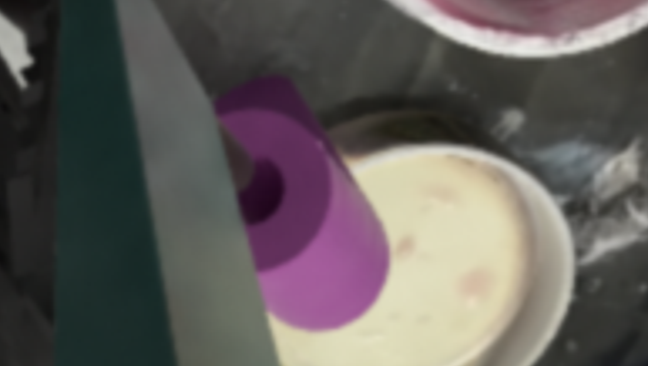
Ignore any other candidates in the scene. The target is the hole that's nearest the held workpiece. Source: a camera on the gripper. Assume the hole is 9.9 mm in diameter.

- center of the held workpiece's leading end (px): [234, 173]
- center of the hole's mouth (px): [248, 188]
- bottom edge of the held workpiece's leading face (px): [236, 196]
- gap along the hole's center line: 11.1 mm
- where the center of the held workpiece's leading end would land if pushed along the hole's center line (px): [258, 197]
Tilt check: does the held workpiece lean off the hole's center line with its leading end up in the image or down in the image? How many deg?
Hard to tell from this view: probably between 18° up and 18° down. A closer look or another angle would help.
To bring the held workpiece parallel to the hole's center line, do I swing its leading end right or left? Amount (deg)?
Unclear from this view: probably between 19° left and 17° right. I'd look again from closer, or from another side.
